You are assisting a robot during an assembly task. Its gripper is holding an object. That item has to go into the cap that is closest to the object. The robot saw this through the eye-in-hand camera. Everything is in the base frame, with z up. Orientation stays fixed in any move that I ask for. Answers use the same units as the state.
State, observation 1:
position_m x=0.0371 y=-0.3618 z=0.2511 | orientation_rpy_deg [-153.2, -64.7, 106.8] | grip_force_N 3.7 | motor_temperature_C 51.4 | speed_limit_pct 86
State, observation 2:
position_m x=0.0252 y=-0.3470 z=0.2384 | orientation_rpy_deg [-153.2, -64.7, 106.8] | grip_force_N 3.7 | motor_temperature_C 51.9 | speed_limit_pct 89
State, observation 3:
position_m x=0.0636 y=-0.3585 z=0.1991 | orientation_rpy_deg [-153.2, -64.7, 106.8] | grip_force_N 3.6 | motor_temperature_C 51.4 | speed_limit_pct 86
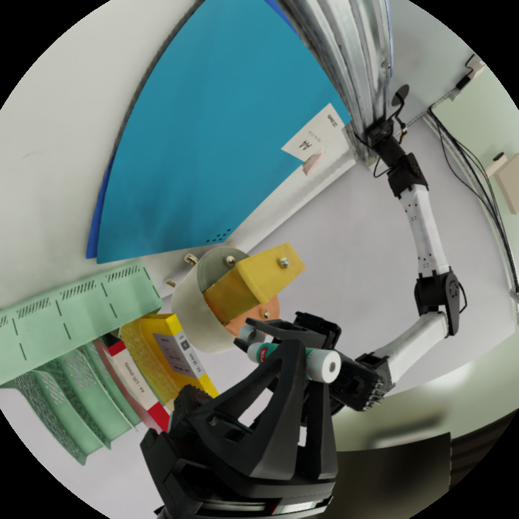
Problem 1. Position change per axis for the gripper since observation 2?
x=0.0384 y=-0.0115 z=-0.0393
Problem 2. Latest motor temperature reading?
51.4 C
